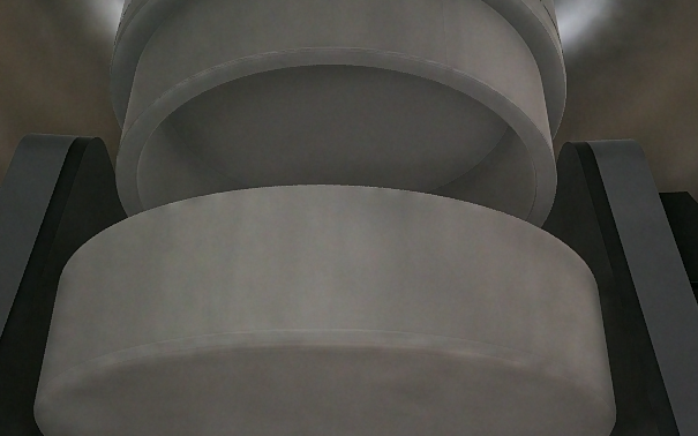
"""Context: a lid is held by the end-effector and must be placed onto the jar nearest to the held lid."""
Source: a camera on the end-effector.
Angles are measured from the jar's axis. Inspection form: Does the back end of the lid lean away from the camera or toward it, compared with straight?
The back end leans 6° away from the camera.

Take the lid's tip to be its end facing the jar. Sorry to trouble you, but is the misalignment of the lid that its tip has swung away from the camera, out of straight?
No

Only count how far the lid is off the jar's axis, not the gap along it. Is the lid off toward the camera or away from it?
away
